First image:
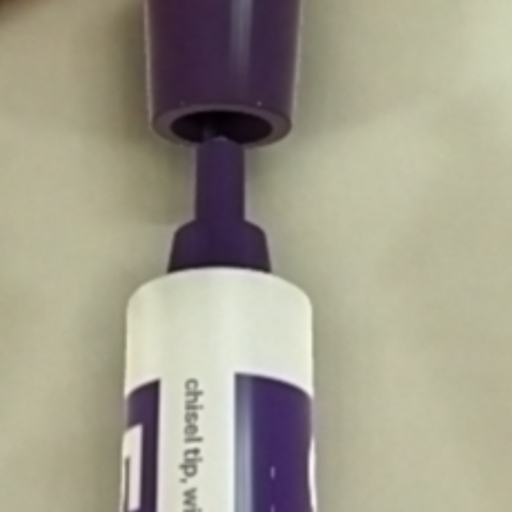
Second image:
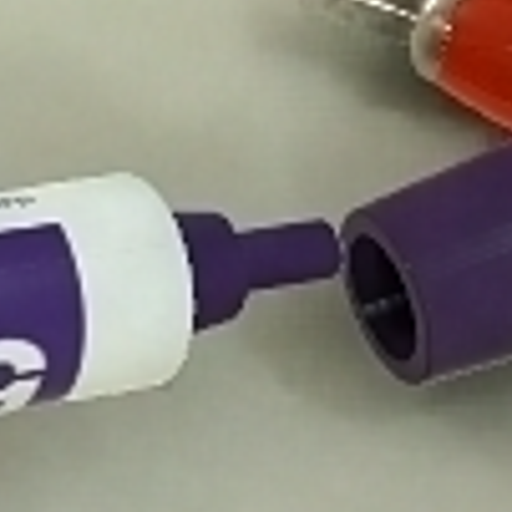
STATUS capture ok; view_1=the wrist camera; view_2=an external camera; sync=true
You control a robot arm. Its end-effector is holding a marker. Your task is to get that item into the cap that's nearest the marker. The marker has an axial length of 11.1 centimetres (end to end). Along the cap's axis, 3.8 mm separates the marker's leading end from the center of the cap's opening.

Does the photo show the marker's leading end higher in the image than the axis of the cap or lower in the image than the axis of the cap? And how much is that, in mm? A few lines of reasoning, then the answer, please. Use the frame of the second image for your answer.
Leading end at [344, 245], cap at [382, 298]
Gap along the axis ≈ 3.8 mm
Pushed straight in, it lands at [385, 231]
Its miss has a component of 62.5 px toward the top of the picture
Scale that way ≈ 12.17 px/mm
Offset = 62.5 / 12.17 = 5.1 mm
So: 5.1 mm higher

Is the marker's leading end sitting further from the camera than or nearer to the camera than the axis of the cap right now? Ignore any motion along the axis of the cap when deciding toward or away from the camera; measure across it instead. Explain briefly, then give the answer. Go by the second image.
The second image: leading end at [344, 245], cap at [382, 298]
The first image: leading end at [220, 136], cap at [221, 128]
Let g be the gap along the axis, d the offset away from the second image's camera, and s the offset downward in the second image
s ≈ -5.1 mm
In the second image it looks 1.4 mm out along the axis: 0.93 g + 0.37 d = 1.4
In the first image it looks -0.1 mm across the axis (right is positive): -0.66 d + 0.75 s = -0.1
Solving: g = 3.8 mm, d = -5.6 mm
So: Nearer

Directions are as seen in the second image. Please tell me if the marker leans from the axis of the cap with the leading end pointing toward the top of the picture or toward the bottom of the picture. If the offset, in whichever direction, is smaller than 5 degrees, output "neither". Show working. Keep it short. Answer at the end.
Leading end at [344, 245]
20 mm back along its center line: [131, 280]
If it were straight, that would be at [124, 322]
The difference has a component of 37.1 px toward the top of the picture
At about 12.65 px/mm, that's 37.1 / 12.65 = 2.9 mm
Its tail end leans asin(2.9 / 20) = 8° that way, so its leading end points toward the bottom of the picture
So: Down

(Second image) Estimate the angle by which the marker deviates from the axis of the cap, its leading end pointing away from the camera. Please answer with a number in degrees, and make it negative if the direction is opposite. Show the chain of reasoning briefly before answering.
If it were straight, the marker would be seen about 68° from end-on
It's seen about 58° from end-on
Its tail end leans 68 - 58 = 10° nearer to the camera, so its leading end points further from the camera
So: +10
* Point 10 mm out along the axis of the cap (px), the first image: [219, 214]
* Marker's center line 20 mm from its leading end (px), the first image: [219, 315]
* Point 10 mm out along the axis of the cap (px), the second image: [276, 336]
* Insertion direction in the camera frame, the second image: [0.92, -0.28, 0.27]
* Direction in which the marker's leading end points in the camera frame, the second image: [0.91, -0.09, 0.41]
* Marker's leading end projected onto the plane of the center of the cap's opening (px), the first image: [221, 102]
